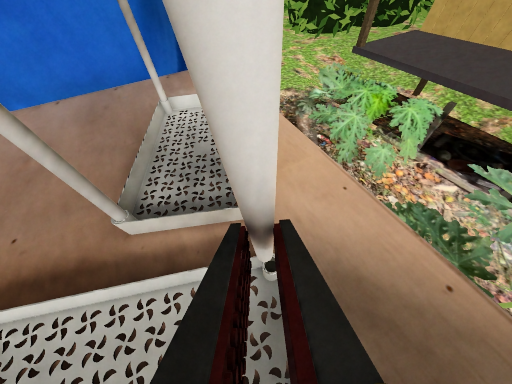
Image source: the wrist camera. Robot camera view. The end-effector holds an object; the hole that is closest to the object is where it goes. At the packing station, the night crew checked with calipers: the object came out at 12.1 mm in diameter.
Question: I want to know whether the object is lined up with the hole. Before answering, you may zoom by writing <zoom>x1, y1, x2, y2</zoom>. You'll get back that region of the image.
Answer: <zoom>220, 210, 320, 310</zoom>
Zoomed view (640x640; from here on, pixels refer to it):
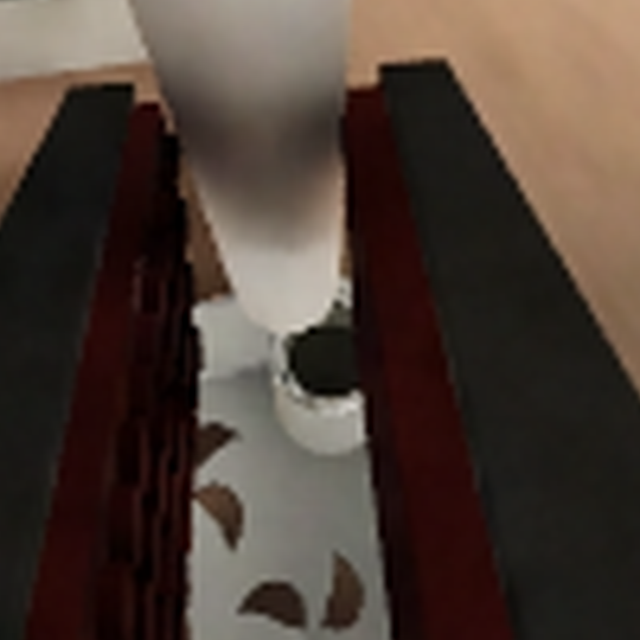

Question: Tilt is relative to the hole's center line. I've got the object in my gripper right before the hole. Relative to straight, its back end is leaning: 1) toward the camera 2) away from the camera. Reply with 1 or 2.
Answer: 1

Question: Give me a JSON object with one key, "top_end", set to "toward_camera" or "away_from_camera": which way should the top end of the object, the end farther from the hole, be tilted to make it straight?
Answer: {"top_end": "away_from_camera"}
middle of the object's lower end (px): [285, 277]
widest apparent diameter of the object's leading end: 109 px
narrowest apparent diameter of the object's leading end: 105 px
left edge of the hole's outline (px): [283, 348]
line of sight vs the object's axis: 11°

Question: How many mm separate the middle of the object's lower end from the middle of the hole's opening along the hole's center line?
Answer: Can't tell exactly at this size: roughly 19 to 37 mm. A closer look would help.
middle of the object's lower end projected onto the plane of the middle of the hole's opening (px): [290, 355]
